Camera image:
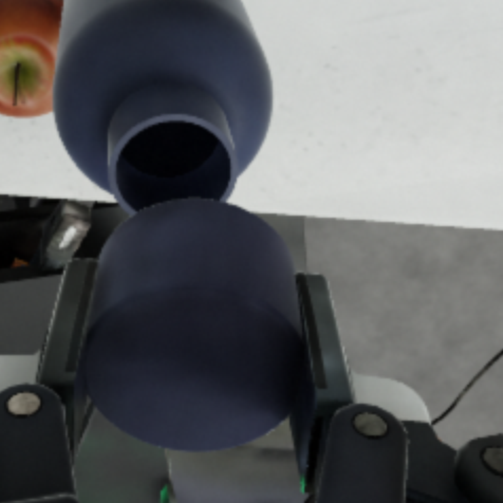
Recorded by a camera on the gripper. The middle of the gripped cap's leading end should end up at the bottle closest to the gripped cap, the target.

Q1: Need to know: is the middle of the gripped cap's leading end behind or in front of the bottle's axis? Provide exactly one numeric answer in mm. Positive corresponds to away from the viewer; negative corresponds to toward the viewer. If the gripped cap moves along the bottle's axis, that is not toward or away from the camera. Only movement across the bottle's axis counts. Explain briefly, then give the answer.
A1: Leading end at (196, 278), bottle at (173, 172)
Gap along the axis ≈ 60.9 mm
Pushed straight on, it lands at (175, 143)
Its miss has a component of 29.0 px toward the viewer
Scale that way ≈ 3.16 px/mm
Offset = 29.0 / 3.16 = 9.2 mm
Answer: -9.2
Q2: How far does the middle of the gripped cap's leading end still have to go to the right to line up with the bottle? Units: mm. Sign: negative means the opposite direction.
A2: -1.7
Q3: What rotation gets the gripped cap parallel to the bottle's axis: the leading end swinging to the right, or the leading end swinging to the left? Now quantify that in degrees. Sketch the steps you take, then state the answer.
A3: Leading end at (196, 278)
20 mm back along its center line: (194, 346)
If it were straight, that would be at (205, 342)
The difference has a component of 12.1 px to the left
At about 5.22 px/mm, that's 12.1 / 5.22 = 2.3 mm
Its tail end leans asin(2.3 / 20) = 7° that way, so its leading end points to the right
Answer: left, 7 degrees
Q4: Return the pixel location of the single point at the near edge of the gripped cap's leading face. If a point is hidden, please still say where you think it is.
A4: (183, 196)
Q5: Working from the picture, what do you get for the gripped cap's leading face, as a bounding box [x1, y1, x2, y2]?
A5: [96, 195, 296, 353]
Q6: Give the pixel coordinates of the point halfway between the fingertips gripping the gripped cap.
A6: (194, 303)
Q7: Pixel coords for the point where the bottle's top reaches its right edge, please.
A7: (238, 163)
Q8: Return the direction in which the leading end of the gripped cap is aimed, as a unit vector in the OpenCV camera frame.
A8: [0.04, -0.47, 0.88]
